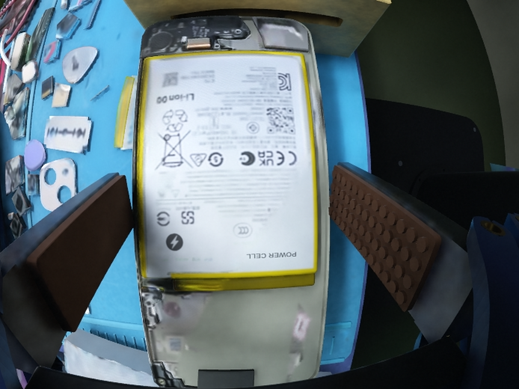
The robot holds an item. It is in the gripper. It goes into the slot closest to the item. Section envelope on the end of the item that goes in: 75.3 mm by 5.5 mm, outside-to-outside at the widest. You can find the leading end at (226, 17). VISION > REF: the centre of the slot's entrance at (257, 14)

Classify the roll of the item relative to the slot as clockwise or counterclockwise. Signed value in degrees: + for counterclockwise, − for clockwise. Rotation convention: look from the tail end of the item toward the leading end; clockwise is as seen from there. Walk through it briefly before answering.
Across its leading end, its midline runs from (155, 23) to (297, 21)
Matched to the slot, that would run from (157, 26) to (298, 17)
So it's rolled about 5° clockwise
Answer: -5
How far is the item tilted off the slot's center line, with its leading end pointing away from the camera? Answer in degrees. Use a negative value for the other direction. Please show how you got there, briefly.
Leading end at (226, 17)
50 mm back along its center line: (228, 114)
If it were straight, that would be at (223, 116)
The difference has a component of 2.5 px closer to the camera
At about 0.72 px/mm, that's 2.5 / 0.72 = 3.5 mm
Its tail end leans asin(3.5 / 50) = 4° that way, so its leading end points farther from the camera
Answer: 4
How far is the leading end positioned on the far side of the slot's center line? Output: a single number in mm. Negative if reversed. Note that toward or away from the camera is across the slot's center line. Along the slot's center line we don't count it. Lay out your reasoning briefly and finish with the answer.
Leading end at (226, 17), slot at (257, 14)
Gap along the axis ≈ 1.3 mm
Pushed straight in, it lands at (226, 15)
Its miss has a component of 1.9 px farther from the camera
Scale that way ≈ 1.27 px/mm
Offset = 1.9 / 1.27 = 1.5 mm
Answer: 1.5
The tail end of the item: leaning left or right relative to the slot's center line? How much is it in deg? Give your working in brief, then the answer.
Leading end at (226, 17)
50 mm back along its center line: (228, 114)
If it were straight, that would be at (223, 116)
The difference has a component of 4.8 px right
At about 2.57 px/mm, that's 4.8 / 2.57 = 1.9 mm
Its tail end leans asin(1.9 / 50) = 2° that way, so its leading end points left
Answer: 2° right
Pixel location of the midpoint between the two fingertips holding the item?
(229, 183)
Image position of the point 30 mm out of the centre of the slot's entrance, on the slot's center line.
(258, 68)
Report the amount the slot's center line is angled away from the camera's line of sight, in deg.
51
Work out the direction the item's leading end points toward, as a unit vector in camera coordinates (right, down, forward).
[-0.02, -1.00, -0.04]
